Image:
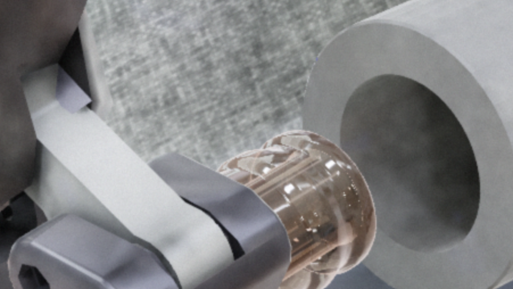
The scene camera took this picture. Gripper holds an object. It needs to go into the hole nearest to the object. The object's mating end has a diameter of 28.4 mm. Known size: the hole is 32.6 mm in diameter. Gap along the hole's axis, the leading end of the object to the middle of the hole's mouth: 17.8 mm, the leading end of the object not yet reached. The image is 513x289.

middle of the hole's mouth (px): [408, 164]
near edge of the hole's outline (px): [467, 136]
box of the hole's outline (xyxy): [340, 74, 480, 252]
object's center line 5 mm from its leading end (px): [304, 207]
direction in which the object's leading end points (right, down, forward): [0.66, -0.40, 0.64]
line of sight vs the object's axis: 51°
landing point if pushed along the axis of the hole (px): [395, 162]

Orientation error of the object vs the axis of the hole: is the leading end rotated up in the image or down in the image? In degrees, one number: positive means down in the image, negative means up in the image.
-5

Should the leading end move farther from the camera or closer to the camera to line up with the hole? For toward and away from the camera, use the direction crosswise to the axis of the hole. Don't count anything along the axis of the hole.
closer

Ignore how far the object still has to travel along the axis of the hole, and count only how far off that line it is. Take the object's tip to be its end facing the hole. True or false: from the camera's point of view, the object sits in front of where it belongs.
False
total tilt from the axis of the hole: 5°
